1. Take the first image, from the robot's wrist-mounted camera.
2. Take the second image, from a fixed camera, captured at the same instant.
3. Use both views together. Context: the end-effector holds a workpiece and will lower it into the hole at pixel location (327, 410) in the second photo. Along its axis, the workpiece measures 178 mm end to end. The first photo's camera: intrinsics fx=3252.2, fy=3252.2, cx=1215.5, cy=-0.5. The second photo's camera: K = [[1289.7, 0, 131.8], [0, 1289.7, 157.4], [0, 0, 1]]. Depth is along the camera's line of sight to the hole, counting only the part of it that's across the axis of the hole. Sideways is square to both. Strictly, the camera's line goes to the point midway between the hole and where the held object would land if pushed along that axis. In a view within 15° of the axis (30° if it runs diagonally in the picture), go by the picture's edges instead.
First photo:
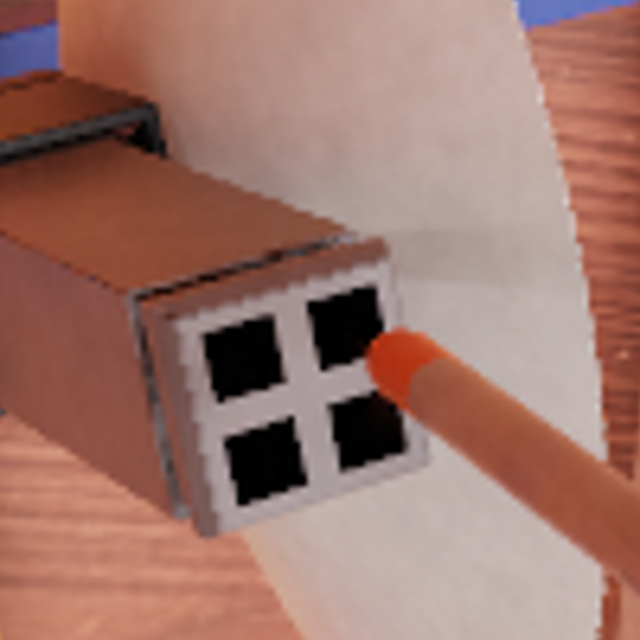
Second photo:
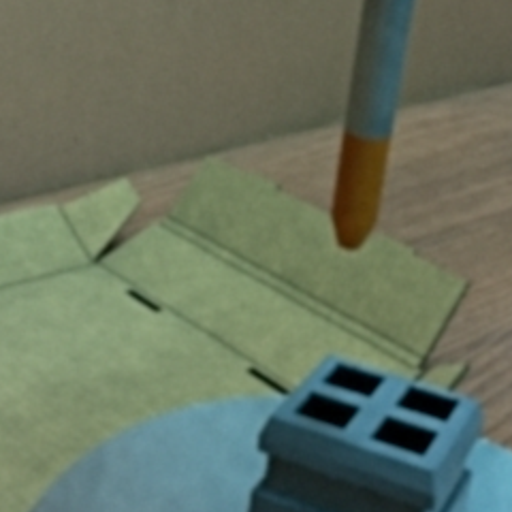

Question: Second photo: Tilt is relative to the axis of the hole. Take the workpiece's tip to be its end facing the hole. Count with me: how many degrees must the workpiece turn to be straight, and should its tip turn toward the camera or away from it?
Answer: 4 degrees, toward the camera.

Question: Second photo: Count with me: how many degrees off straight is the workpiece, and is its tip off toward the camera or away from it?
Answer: 4 degrees, away from the camera.

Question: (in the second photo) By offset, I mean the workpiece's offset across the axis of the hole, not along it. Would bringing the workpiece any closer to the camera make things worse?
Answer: No
